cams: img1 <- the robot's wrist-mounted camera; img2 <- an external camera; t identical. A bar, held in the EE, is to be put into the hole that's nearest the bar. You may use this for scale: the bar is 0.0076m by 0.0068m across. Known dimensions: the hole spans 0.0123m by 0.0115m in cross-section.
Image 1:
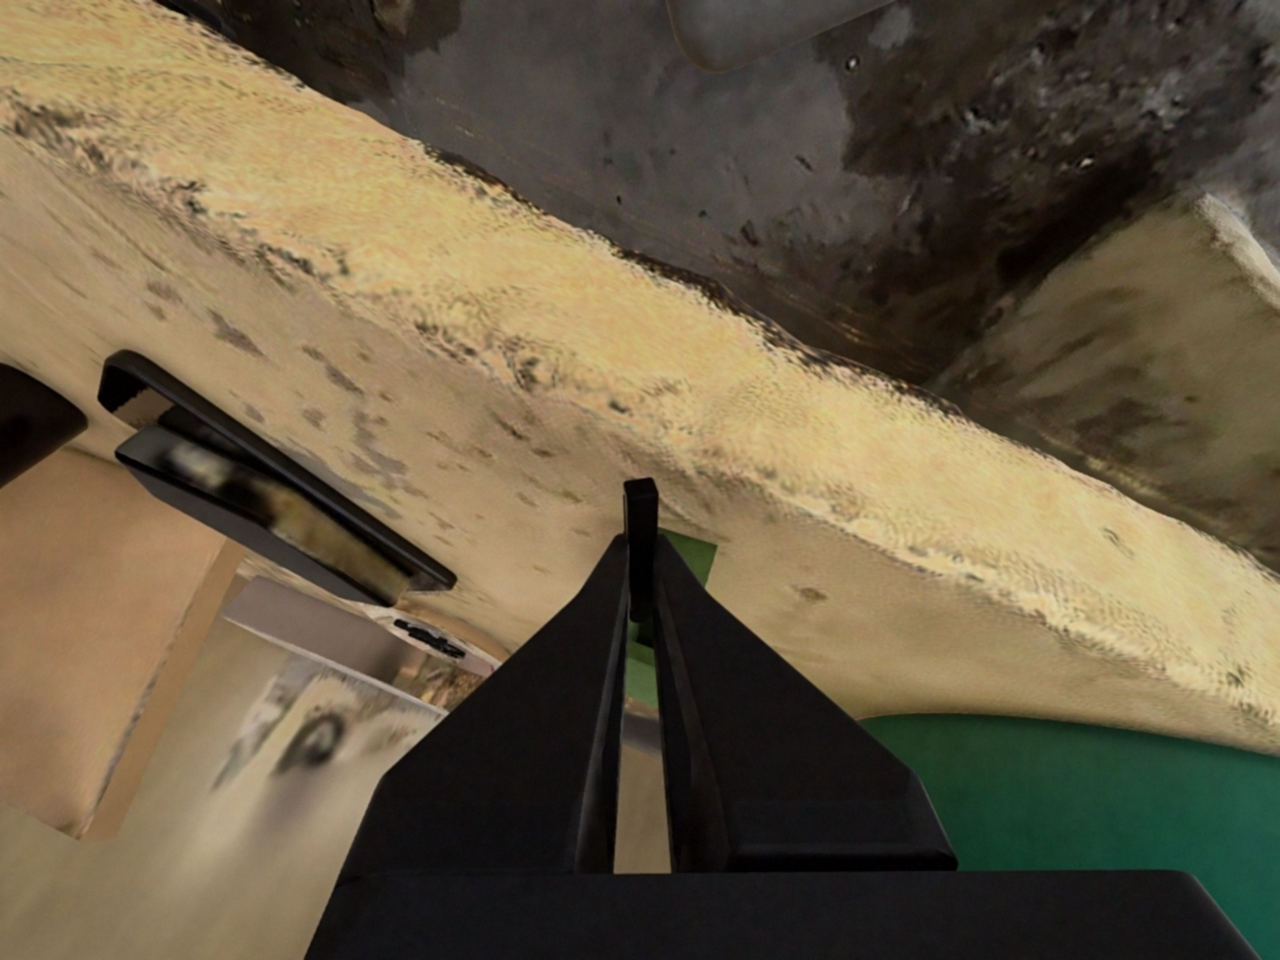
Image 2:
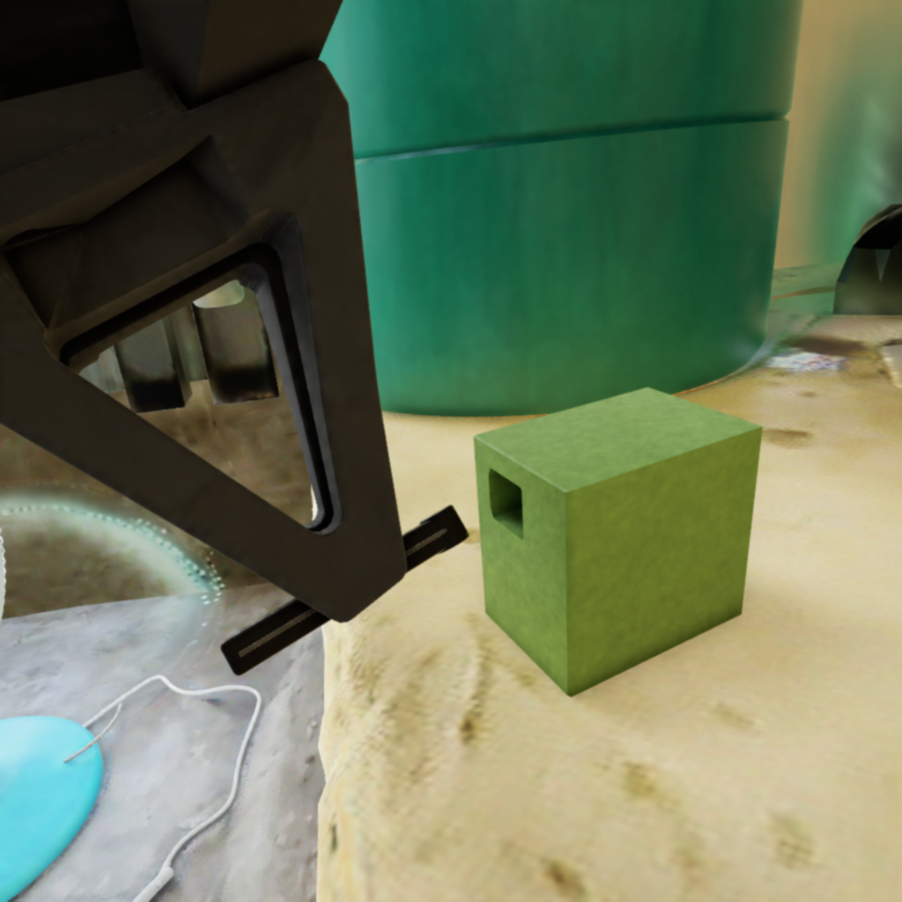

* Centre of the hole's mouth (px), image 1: [651, 627]
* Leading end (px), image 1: [641, 612]
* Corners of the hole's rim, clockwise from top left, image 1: [638, 603], [676, 616], [664, 653], [624, 638]
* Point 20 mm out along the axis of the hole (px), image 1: [653, 600]
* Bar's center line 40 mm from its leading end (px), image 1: [640, 508]
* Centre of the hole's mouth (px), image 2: [505, 502]
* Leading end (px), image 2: [459, 520]
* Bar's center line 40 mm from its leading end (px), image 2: [264, 638]
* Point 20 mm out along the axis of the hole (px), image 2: [414, 532]
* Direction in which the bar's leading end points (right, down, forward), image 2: [0.81, -0.45, 0.38]
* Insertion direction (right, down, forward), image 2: [0.88, -0.25, 0.40]
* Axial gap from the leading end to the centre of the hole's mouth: 12 mm
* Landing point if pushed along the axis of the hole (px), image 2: [512, 502]
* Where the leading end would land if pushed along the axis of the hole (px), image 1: [640, 628]
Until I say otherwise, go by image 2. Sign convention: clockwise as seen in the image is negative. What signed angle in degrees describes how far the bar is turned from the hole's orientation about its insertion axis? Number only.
33
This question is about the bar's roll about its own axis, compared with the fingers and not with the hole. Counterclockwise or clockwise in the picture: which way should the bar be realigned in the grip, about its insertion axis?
clockwise
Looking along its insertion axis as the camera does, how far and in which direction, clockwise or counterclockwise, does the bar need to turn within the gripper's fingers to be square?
It needs to turn 12° clockwise in the fingers.
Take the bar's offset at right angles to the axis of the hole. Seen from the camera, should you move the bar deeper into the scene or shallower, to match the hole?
Deeper
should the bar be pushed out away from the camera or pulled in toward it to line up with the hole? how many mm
pushed out away from the camera, 3 mm
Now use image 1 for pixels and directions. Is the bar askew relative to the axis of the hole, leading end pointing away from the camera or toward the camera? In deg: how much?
Toward, 12°
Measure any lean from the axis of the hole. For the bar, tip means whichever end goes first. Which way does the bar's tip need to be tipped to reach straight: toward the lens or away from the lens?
Away from the lens, by 12°.
